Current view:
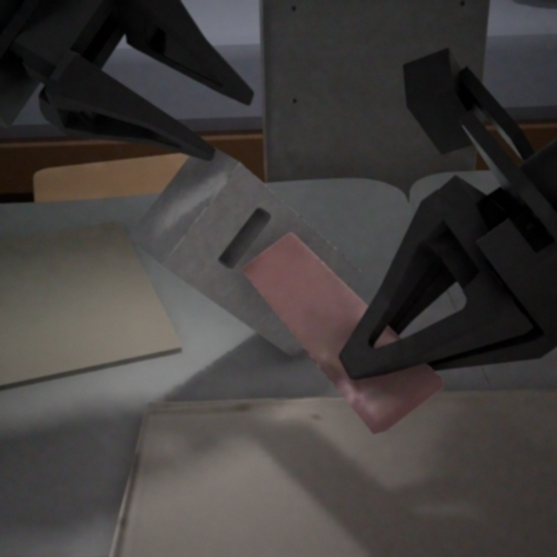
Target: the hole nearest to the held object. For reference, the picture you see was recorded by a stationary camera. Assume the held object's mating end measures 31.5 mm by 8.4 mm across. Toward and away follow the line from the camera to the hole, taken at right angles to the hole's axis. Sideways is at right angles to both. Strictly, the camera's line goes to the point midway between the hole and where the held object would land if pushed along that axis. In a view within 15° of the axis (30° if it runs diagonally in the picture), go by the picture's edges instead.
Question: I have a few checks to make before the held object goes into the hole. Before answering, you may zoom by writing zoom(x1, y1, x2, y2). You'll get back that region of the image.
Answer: zoom(140, 170, 370, 400)
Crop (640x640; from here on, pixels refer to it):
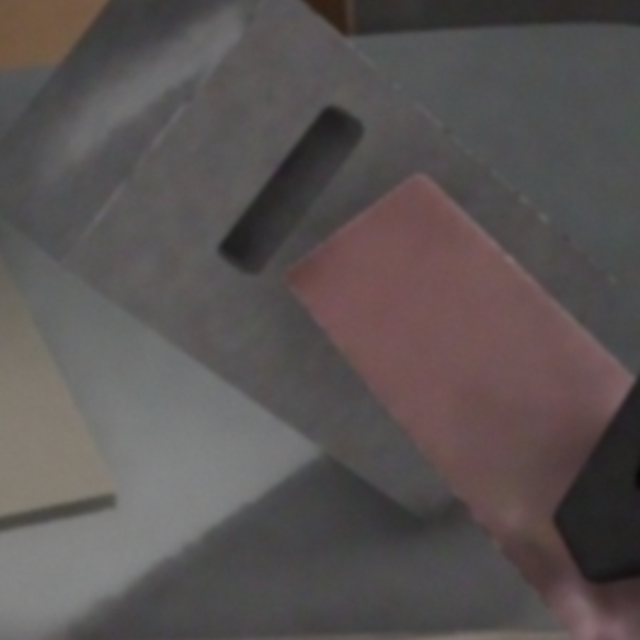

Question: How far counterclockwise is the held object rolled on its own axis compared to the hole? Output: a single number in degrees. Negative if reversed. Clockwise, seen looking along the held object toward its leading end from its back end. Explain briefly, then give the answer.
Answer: Across its leading end, its midline runs from [284, 279] to [419, 174]
Matched to the hole, that would run from [293, 288] to [411, 165]
So it's rolled about 13° clockwise
=> -13

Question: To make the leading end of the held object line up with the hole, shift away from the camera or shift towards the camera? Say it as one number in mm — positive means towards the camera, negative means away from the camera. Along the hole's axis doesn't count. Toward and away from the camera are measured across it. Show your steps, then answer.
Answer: Leading end at [352, 227], hole at [292, 189]
Gap along the axis ≈ 20.0 mm
Pushed straight in, it lands at [291, 185]
Its miss has a component of 3.3 px towards the camera
Scale that way ≈ 4.37 px/mm
Offset = 3.3 / 4.37 = 0.8 mm
=> -0.8

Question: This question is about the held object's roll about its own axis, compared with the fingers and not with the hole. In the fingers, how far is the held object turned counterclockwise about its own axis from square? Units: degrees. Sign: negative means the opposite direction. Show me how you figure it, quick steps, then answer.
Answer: Across its leading end, its midline runs from [284, 279] to [419, 174]
Square in the fingers, that would run from [292, 288] to [412, 165]
So it's rolled about 12° clockwise
=> -12

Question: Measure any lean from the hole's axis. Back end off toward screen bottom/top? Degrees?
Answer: Toward screen bottom, 10°

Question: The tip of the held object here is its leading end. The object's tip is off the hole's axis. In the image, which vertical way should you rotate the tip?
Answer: Down

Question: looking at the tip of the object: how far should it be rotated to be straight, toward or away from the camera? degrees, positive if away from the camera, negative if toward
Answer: +6°

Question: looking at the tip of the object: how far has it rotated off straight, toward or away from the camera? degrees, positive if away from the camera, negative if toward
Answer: -6°
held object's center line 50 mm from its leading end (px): [509, 399]
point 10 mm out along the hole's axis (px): [322, 210]
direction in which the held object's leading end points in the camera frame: [-0.51, -0.57, 0.65]
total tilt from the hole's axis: 12°
